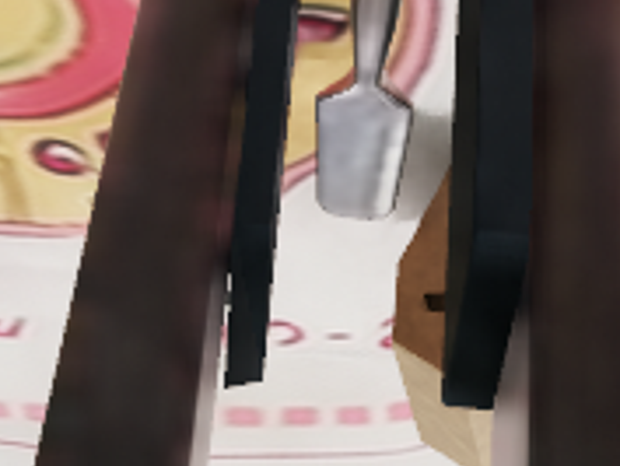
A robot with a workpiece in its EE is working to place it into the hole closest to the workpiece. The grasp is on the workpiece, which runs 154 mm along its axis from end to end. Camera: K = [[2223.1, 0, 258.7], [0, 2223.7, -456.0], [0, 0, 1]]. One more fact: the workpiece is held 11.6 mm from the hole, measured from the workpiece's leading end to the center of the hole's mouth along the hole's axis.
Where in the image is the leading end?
(353, 218)
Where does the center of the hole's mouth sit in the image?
(464, 303)
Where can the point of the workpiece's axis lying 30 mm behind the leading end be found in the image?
(371, 47)
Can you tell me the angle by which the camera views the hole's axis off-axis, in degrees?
25.7°
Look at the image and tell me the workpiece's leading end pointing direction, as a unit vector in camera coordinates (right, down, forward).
[-0.02, 0.68, 0.73]
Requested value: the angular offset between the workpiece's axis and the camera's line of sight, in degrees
26.5°
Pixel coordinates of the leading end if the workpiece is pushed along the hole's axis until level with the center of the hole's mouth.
(371, 275)
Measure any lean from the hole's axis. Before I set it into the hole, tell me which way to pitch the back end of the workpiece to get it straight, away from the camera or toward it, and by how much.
Away from the camera by 3.3°
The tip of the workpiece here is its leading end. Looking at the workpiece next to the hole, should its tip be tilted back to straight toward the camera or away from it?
Its tip should be tilted back toward the camera.
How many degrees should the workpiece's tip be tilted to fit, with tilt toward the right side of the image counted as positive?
10.4°
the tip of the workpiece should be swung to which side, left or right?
right
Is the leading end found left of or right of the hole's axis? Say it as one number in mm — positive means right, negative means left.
-7.8
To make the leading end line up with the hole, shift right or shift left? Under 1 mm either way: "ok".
Right
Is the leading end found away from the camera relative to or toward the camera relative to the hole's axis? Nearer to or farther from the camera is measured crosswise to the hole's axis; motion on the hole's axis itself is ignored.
Away
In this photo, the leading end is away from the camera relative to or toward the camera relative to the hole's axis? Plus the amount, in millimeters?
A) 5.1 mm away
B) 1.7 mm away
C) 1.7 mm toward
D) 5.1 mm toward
A
